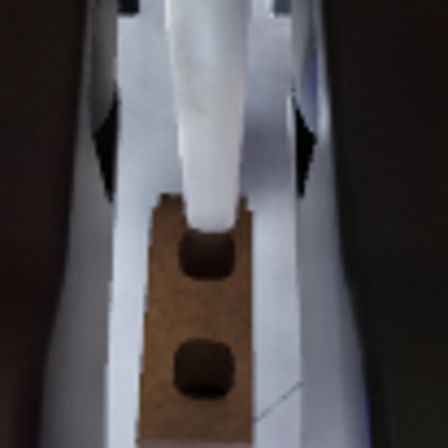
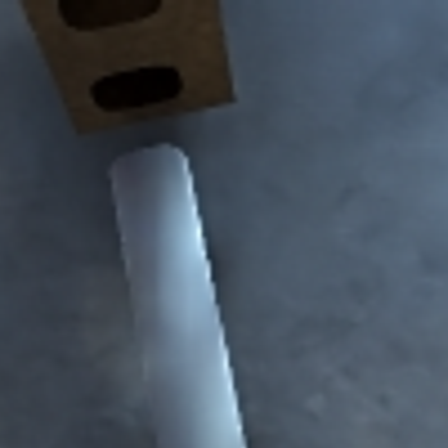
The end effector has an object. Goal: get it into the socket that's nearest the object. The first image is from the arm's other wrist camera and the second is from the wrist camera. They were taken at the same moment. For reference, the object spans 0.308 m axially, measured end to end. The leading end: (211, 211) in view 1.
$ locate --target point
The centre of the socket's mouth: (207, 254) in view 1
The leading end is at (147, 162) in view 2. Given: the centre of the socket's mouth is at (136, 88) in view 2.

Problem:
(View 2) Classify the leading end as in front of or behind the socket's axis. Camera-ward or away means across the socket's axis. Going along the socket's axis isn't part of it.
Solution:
Behind
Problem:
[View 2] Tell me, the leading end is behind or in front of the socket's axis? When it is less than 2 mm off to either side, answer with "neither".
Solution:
Behind
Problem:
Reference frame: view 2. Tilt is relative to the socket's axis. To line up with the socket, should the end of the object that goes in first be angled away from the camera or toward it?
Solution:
toward
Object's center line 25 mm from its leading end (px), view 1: (210, 176)
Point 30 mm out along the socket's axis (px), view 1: (209, 194)
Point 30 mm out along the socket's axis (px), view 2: (168, 264)
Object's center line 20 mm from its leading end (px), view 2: (168, 270)
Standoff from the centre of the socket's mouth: 10 mm
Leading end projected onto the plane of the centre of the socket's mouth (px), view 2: (137, 106)
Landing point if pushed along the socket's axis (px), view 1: (210, 231)
